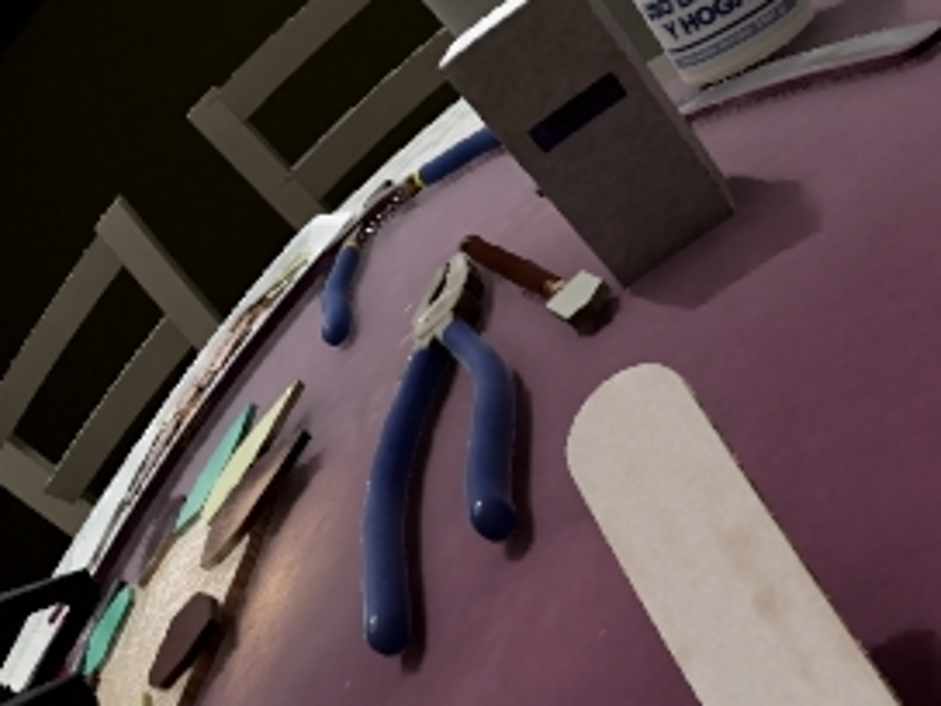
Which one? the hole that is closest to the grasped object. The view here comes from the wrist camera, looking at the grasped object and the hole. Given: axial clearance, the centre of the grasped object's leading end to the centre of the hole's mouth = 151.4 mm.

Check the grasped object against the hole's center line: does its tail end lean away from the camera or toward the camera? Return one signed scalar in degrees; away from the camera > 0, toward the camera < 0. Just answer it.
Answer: 14

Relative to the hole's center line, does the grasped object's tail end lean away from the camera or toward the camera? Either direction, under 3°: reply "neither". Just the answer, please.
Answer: Away

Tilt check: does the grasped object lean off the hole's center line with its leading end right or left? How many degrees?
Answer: 18° left

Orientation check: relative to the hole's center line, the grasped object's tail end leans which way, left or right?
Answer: Right
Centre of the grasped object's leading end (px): (607, 389)
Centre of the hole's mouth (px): (577, 112)
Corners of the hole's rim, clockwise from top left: (530, 130), (608, 74), (624, 95), (547, 151)
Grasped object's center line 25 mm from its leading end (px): (676, 507)
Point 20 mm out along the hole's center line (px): (575, 133)
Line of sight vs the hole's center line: 15°
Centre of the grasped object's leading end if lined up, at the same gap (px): (572, 393)
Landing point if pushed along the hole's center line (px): (597, 111)
